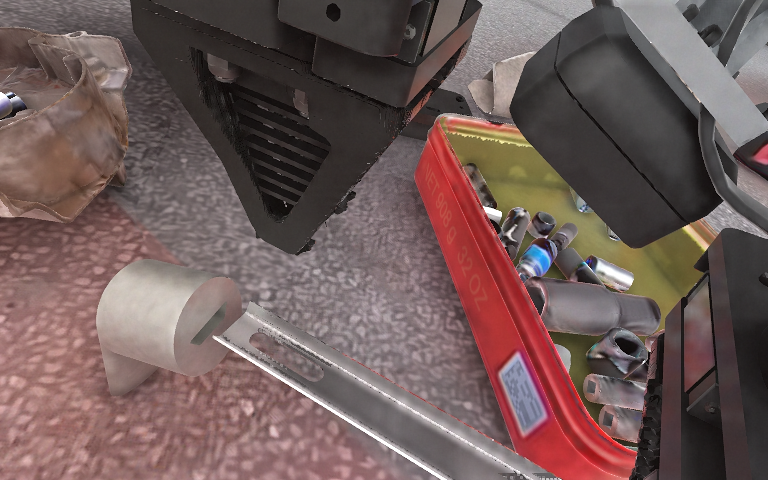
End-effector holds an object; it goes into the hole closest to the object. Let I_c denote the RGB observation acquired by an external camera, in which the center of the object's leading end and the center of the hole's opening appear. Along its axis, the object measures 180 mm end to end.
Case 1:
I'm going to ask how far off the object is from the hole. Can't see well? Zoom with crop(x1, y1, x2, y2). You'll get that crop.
crop(180, 130, 500, 450)
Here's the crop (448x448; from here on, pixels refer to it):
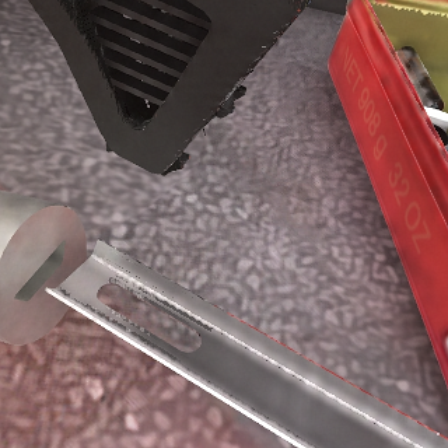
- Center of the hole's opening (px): (43, 274)
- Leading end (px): (73, 268)
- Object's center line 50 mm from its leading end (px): (224, 357)
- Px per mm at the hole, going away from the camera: 2.2
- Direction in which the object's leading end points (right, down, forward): [-0.87, -0.42, 0.27]
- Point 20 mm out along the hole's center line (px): (105, 290)
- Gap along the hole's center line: 6.9 mm
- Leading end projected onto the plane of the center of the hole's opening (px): (53, 262)
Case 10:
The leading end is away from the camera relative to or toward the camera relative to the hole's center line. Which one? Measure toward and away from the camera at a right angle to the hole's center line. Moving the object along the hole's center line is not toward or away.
Away
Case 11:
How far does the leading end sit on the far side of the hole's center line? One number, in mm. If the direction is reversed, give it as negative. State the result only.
2.6
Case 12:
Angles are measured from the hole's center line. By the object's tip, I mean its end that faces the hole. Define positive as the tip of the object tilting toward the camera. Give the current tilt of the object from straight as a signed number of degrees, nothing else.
5.2
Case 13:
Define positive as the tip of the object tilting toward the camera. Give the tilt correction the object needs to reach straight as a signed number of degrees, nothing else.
-5.2
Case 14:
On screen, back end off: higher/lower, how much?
Lower, 13.9°
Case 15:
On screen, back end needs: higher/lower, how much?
Higher, 13.9°
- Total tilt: 14.8 deg
